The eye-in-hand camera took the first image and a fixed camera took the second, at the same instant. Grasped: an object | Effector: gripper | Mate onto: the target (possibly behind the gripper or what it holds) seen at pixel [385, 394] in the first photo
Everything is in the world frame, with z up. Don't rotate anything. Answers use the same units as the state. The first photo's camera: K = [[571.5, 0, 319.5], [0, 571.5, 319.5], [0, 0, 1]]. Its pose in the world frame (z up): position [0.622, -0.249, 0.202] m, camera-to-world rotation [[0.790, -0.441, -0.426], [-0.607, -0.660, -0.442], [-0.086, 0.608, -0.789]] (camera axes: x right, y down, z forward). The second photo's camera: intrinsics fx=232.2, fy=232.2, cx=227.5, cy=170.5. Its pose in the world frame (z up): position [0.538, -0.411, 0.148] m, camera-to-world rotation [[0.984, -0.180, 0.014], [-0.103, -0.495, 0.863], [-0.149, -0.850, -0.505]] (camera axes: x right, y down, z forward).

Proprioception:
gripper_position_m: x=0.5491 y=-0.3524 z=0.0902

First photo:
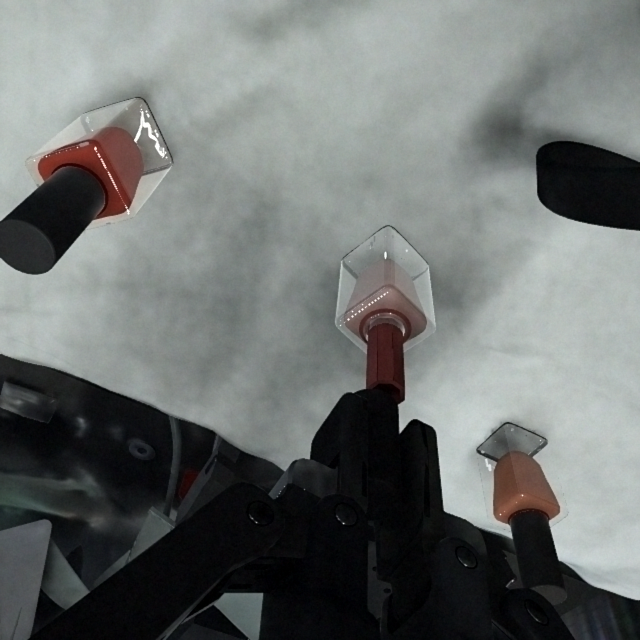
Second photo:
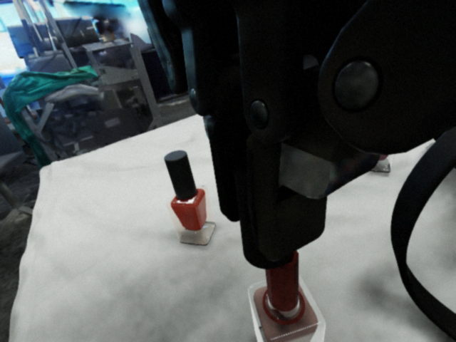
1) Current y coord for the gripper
-0.3524 m

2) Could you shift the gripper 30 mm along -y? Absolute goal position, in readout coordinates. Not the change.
x=0.5491 y=-0.3824 z=0.0902
